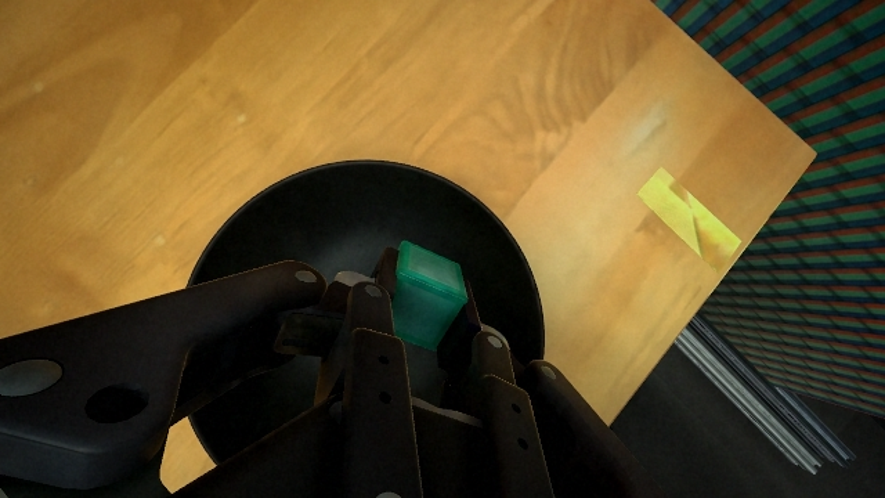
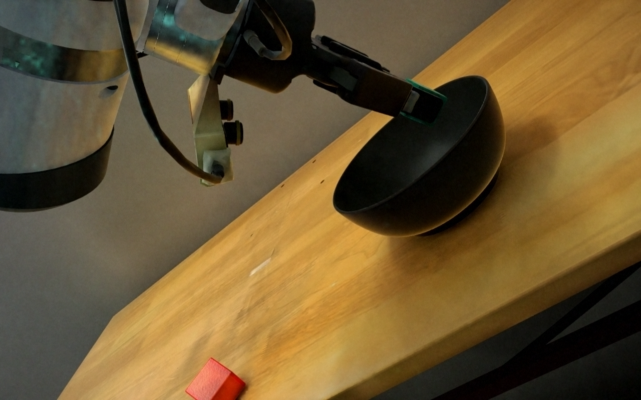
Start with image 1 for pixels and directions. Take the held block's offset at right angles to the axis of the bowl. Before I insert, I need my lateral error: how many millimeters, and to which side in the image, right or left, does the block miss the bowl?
24 mm, right

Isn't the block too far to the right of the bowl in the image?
Yes

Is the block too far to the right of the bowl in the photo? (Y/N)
Y

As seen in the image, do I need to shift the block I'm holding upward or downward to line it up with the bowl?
downward

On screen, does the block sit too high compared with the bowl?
Yes

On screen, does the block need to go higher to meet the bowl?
No

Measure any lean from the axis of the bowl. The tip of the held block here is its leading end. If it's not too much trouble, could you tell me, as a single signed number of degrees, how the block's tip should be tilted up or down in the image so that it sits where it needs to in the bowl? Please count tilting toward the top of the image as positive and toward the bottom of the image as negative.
-26.6°

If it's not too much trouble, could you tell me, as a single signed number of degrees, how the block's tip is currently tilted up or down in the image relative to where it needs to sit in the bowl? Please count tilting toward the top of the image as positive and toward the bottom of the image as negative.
+26.6°
